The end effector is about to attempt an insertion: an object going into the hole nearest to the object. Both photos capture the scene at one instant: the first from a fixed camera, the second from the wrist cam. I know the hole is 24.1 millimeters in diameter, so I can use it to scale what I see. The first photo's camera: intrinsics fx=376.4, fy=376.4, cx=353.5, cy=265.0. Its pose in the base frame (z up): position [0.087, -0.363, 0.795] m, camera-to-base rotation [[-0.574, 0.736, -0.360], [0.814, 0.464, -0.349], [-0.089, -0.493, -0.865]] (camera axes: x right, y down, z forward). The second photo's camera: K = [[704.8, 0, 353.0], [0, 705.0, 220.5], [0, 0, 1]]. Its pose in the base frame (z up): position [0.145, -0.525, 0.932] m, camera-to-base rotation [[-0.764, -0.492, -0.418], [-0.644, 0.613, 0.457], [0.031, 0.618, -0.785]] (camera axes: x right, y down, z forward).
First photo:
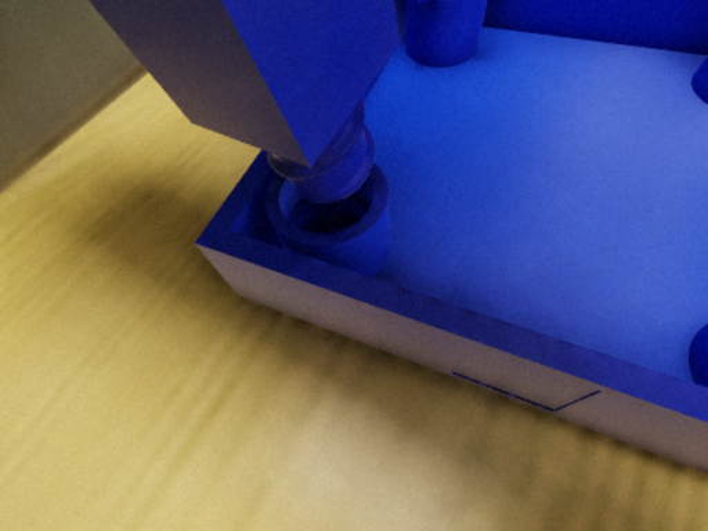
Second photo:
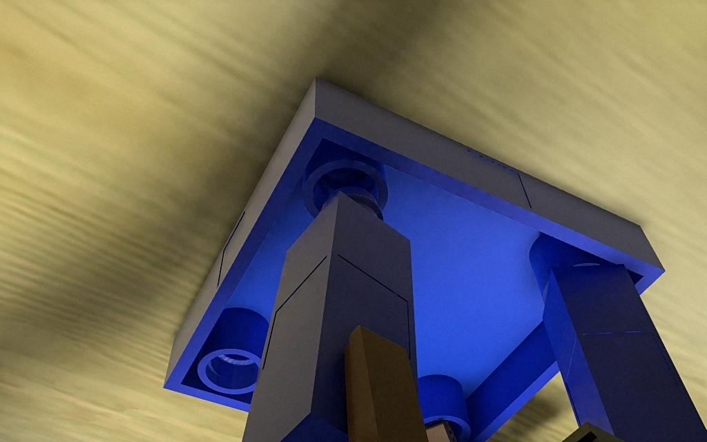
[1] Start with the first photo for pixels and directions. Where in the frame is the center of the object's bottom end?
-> (331, 170)
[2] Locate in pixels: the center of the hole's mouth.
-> (326, 193)
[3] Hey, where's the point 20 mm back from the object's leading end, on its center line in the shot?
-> (301, 106)
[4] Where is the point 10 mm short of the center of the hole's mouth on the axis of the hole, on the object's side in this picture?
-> (319, 165)
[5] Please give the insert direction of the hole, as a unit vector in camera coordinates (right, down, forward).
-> [0.09, 0.49, 0.87]
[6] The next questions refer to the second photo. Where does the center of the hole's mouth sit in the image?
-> (345, 195)
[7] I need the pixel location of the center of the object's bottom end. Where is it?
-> (350, 210)
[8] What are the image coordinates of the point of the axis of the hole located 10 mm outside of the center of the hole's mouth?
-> (346, 211)
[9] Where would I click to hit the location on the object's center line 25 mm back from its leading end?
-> (347, 245)
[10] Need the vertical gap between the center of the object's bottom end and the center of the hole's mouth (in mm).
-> 6.1
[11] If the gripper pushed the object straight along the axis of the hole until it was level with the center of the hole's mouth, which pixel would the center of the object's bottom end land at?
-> (350, 200)
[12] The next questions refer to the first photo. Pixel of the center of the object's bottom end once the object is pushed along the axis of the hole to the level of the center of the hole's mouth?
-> (335, 187)
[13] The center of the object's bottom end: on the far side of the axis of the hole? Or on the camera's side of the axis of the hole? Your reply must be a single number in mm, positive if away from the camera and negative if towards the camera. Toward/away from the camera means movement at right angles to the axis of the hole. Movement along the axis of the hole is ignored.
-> 1.5
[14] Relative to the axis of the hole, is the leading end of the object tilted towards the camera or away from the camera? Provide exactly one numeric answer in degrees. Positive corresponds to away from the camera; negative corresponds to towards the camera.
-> 3
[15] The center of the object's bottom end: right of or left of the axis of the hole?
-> right
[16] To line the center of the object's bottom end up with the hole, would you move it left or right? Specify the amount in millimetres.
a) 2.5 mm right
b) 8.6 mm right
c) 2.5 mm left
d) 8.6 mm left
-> c
